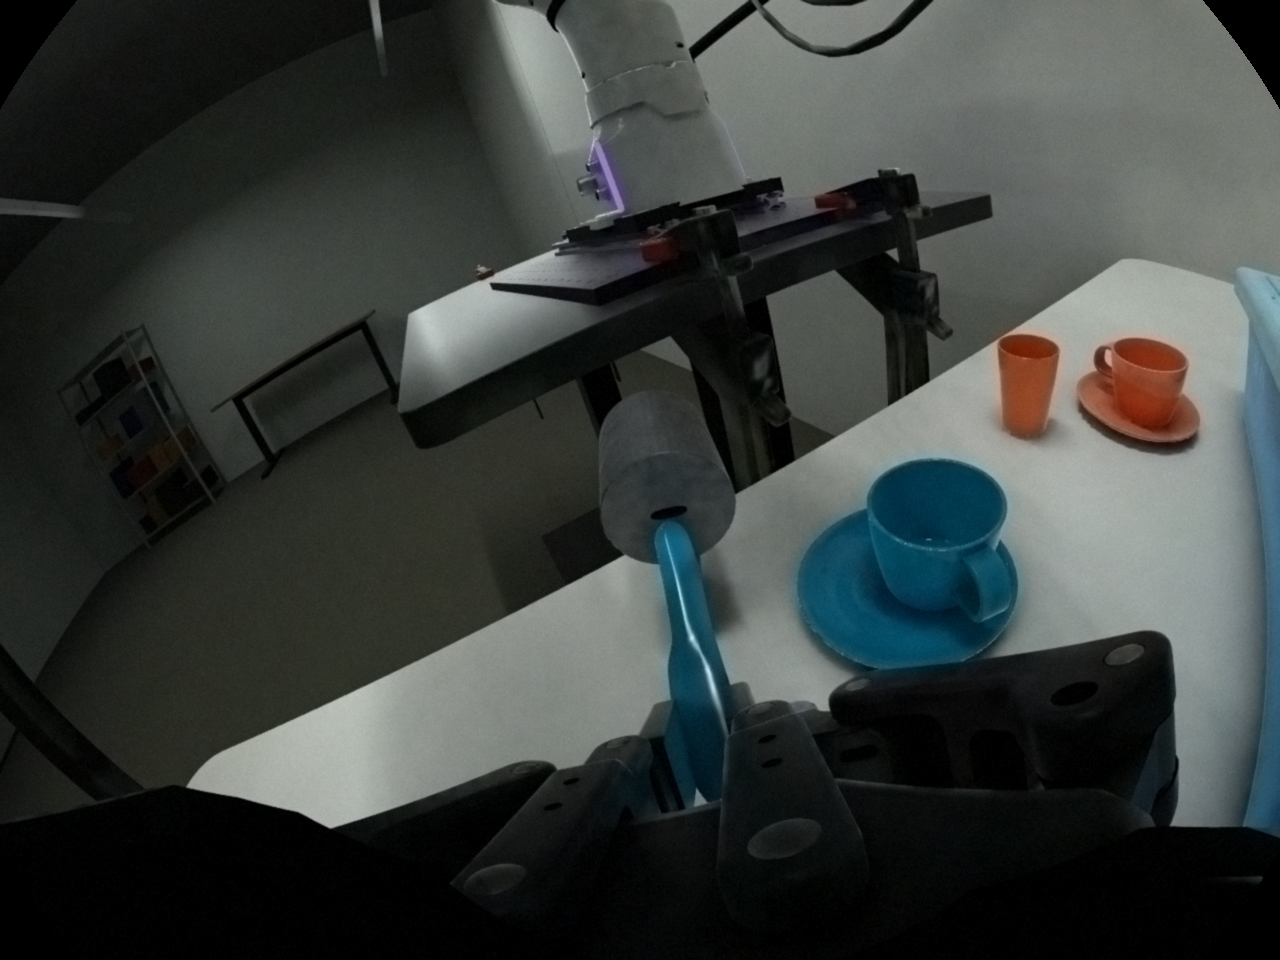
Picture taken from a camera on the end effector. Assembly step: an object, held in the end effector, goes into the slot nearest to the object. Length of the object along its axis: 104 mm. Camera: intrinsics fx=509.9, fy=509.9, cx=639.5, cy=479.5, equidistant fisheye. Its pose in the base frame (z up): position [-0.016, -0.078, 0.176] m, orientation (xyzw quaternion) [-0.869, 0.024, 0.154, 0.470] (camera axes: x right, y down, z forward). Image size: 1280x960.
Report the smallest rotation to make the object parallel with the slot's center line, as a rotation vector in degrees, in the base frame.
[-12, -2, 0]
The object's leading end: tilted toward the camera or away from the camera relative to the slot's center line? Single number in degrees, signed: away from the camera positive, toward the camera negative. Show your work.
Leading end at (667, 522)
50 mm back along its center line: (696, 649)
If it were straight, that would be at (688, 630)
The difference has a component of 23.4 px away from the camera
At about 2.28 px/mm, that's 23.4 / 2.28 = 10.3 mm
Its rear end leans asin(10.3 / 50) = 12° that way, so its leading end points toward the camera
So: -12
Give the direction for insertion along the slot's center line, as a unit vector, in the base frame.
[-0.18, 0.98, 0.00]
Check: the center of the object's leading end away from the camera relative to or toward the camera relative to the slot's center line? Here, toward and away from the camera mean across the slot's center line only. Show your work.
Leading end at (667, 522), slot at (668, 512)
Gap along the axis ≈ 2.8 mm
Pushed straight in, it lands at (666, 517)
Its miss has a component of 4.5 px away from the camera
Scale that way ≈ 2.33 px/mm
Offset = 4.5 / 2.33 = 1.9 mm
So: away
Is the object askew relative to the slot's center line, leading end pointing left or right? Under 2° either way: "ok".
ok
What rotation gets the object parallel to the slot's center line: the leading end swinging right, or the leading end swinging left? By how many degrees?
1° right
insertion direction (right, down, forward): [-0.07, -0.51, 0.85]
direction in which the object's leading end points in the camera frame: [-0.13, -0.67, 0.73]
